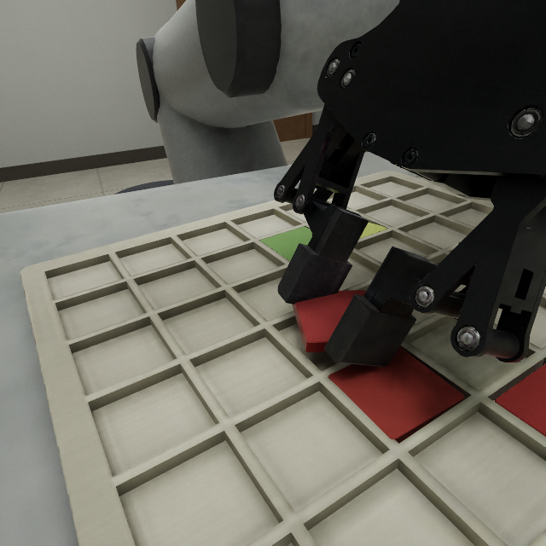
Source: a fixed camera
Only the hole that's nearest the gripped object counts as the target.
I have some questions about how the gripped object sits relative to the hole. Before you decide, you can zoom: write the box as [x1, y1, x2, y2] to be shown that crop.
[200, 180, 450, 430]
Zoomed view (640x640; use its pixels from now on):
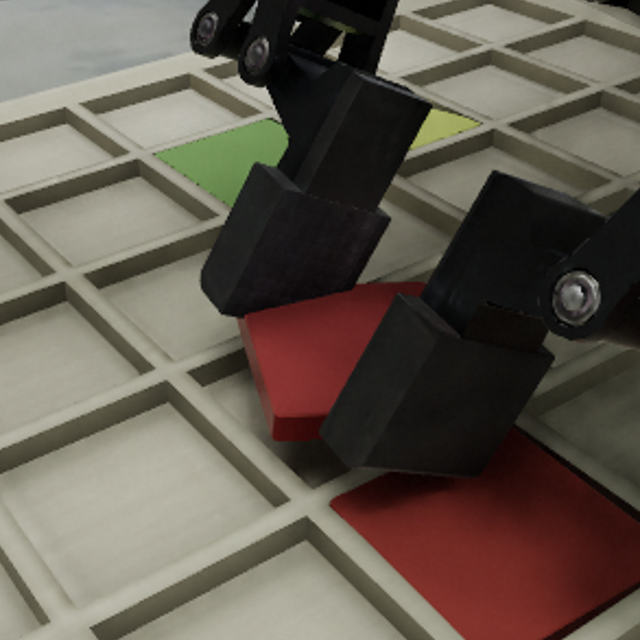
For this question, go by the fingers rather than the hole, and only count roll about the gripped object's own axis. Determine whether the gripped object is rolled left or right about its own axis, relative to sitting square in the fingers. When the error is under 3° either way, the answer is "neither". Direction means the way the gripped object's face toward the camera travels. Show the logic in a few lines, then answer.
Across its lower end, its midline runs from (251, 370) to (453, 362)
Square in the fingers, that would run from (262, 390) to (438, 344)
So it's rolled about 17° left
Answer: left
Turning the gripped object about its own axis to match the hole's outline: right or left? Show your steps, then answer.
Across its lower end, its midline runs from (251, 370) to (453, 362)
Matched to the hole, that would run from (269, 398) to (430, 337)
So it's rolled about 25° left
Answer: right
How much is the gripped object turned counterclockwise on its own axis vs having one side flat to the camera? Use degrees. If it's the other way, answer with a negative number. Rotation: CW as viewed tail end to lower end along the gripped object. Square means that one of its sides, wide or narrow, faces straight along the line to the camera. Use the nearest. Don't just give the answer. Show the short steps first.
Across its lower end, its midline runs from (251, 370) to (453, 362)
Square to the camera, that would run from (251, 348) to (459, 385)
So it's rolled about 21° counterclockwise
Answer: 21
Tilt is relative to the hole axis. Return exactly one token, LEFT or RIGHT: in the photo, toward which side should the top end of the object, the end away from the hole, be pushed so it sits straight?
LEFT
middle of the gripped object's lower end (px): (353, 366)
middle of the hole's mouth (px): (331, 386)
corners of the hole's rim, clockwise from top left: (184, 371), (346, 304), (487, 402), (312, 490)
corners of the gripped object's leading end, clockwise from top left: (233, 310), (421, 304), (491, 430), (272, 442)
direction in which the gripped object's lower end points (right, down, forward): [-0.05, 0.86, 0.51]
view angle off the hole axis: 52°
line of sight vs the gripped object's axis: 53°
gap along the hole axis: 3.4 mm
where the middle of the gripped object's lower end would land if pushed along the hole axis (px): (352, 388)
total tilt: 6°
